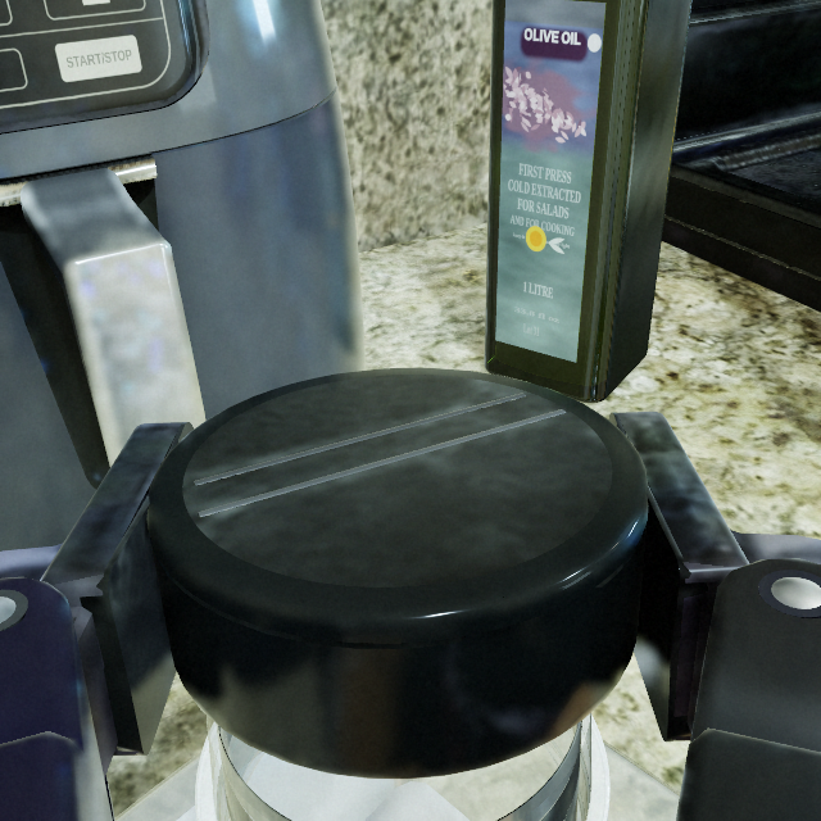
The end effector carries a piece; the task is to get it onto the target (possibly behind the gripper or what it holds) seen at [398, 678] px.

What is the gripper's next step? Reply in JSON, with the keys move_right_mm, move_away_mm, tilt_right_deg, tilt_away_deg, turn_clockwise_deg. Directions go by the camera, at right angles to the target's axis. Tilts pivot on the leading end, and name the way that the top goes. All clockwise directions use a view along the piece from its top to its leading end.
{"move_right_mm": -1.0, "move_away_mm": -0.1, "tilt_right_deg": 0, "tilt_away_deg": -6, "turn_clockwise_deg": 0}

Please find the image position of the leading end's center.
[403, 601]

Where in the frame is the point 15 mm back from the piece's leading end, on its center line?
[398, 494]

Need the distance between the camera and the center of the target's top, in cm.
12.2 cm

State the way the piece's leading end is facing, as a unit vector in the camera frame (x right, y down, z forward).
[0.03, 0.90, 0.44]

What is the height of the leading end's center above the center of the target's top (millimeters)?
13.1 mm

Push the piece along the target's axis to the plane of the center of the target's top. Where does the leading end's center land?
[406, 677]
